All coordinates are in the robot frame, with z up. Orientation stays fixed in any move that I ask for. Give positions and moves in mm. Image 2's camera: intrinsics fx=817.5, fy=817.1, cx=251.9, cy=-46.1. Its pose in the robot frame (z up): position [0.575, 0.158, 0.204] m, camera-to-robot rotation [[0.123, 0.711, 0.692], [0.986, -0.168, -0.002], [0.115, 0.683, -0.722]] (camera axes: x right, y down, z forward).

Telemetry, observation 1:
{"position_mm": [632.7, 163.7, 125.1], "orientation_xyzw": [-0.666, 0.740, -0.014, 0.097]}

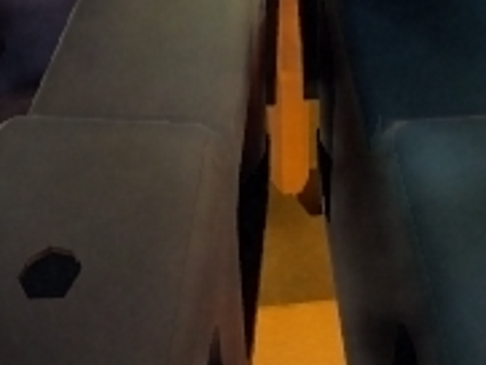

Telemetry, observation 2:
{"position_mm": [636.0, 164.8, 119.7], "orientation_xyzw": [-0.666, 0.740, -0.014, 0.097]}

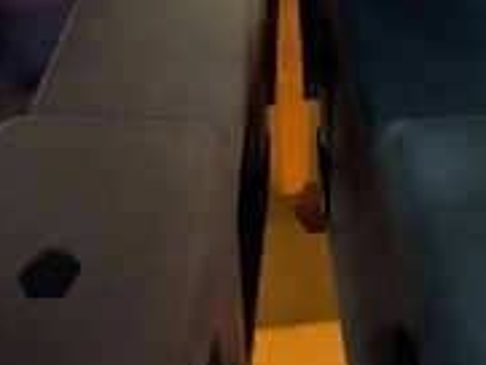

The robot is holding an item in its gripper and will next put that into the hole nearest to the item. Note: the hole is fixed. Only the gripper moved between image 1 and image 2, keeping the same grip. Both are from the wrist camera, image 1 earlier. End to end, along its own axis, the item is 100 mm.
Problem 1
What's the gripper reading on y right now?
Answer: 164.8 mm
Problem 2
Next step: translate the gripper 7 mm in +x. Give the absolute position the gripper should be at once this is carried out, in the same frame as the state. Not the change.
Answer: [643.0, 164.8, 119.7]
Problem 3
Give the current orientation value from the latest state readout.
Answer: [-0.666, 0.740, -0.014, 0.097]
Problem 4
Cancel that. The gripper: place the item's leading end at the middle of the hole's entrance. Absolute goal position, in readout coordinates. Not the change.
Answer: [649.0, 169.7, 119.1]
